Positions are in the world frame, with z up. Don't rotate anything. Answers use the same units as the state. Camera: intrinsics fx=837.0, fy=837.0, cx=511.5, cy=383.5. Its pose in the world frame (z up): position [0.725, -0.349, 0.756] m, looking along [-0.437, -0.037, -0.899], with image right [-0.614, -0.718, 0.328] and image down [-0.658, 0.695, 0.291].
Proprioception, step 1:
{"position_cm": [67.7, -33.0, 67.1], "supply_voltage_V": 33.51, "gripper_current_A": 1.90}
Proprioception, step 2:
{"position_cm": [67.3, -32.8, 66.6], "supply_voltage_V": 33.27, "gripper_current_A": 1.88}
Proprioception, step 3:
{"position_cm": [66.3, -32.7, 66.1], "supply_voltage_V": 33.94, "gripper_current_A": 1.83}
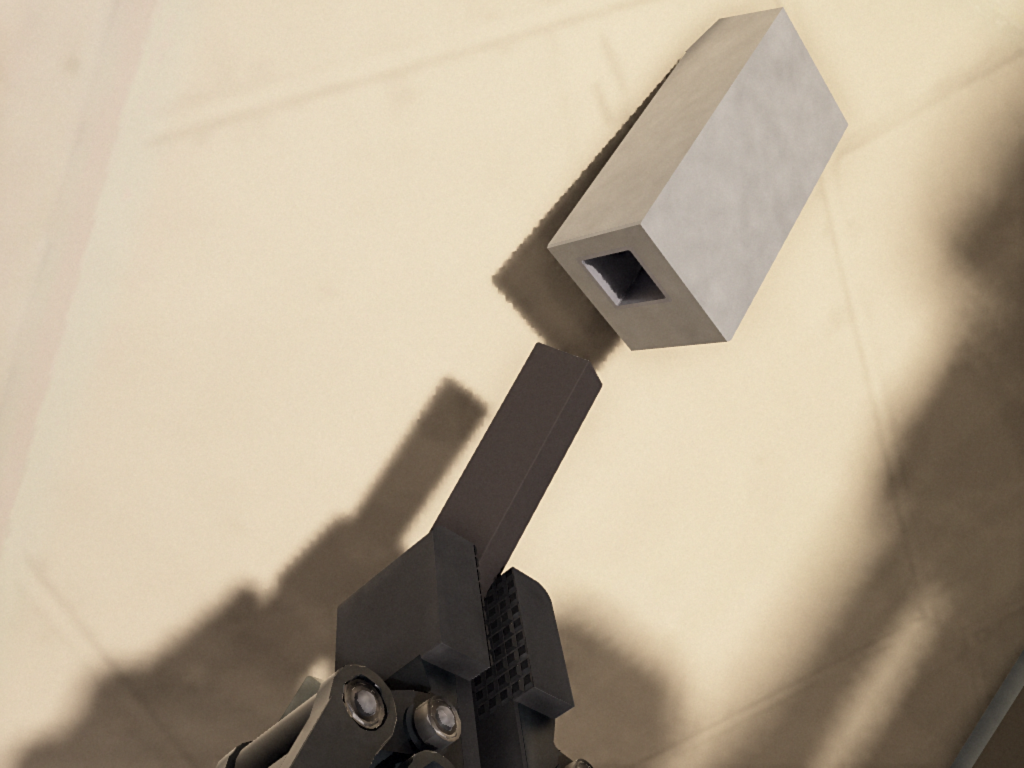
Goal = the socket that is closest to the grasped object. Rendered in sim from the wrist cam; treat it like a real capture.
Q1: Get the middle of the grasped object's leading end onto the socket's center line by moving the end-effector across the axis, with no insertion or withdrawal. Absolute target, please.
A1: [66.3, -32.7, 66.1]

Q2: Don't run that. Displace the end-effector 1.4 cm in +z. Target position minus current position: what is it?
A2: [0.0, 0.0, 1.4]
